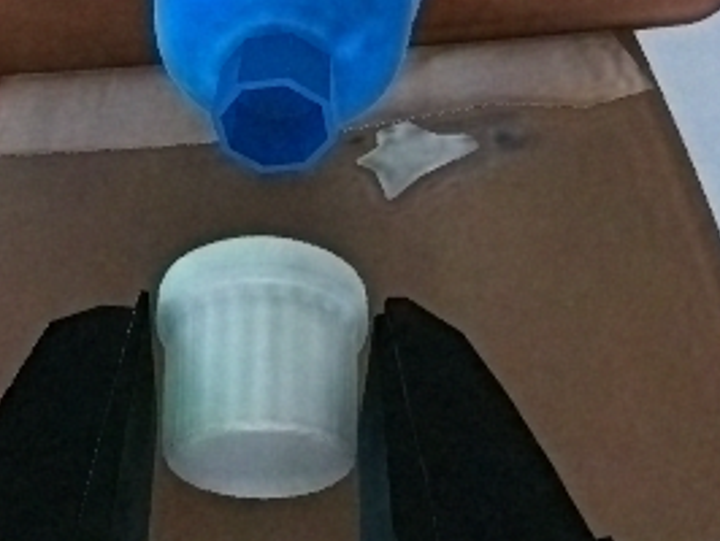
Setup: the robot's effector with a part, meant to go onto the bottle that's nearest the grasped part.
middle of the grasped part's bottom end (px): (262, 297)
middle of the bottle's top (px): (274, 127)
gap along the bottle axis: 34.2 mm
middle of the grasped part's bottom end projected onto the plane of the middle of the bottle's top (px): (279, 125)
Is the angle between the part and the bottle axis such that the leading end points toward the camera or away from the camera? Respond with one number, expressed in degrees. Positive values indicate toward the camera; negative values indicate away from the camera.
0
